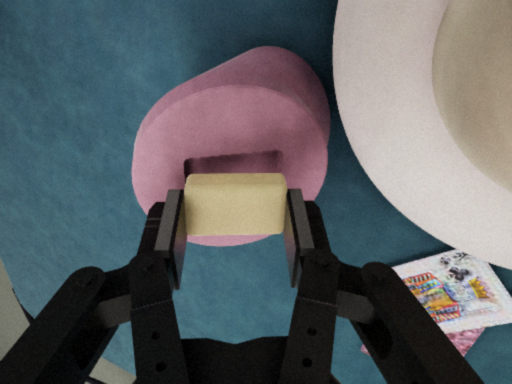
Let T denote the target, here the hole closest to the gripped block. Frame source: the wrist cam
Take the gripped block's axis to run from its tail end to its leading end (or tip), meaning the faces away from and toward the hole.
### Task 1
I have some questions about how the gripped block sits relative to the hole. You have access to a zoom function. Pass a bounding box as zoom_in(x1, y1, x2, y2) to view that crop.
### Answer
zoom_in(140, 70, 350, 280)
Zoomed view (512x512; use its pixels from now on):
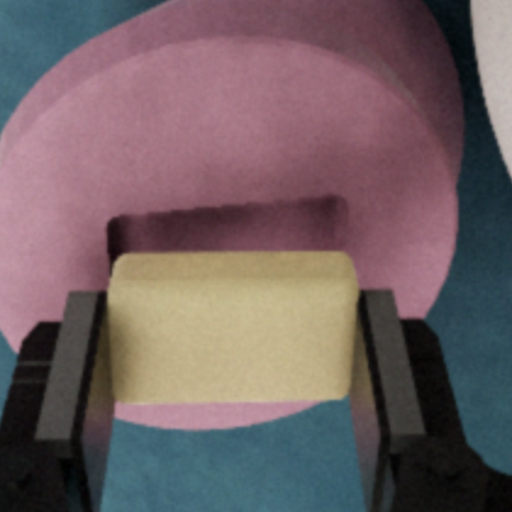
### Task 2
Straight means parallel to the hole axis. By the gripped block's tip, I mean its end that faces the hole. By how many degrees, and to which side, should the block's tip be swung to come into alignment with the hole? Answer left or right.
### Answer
6 degrees, left
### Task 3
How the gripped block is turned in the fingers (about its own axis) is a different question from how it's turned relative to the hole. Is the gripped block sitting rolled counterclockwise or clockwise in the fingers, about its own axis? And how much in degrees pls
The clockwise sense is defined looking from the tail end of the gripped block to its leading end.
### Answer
0 degrees
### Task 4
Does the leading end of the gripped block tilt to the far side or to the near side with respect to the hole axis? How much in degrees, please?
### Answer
Far side, 12 degrees
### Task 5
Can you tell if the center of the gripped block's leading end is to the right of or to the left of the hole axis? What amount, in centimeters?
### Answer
Left, 0.1 cm
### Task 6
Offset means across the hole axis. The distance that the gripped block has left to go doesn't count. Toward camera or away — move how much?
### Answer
3 mm toward the camera.
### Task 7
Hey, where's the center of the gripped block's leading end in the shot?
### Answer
(232, 306)
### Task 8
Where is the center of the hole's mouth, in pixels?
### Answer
(229, 264)
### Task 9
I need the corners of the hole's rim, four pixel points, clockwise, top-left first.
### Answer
(100, 217), (349, 193), (342, 306), (116, 331)
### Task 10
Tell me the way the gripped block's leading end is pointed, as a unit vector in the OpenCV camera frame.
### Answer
[-0.05, -0.48, 0.88]
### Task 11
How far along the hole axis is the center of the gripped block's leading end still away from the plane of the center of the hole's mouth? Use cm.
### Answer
0.9 cm
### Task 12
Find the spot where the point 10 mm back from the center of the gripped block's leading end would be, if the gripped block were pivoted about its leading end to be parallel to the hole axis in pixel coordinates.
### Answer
(240, 341)
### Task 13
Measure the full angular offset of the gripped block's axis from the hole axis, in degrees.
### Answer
13 degrees
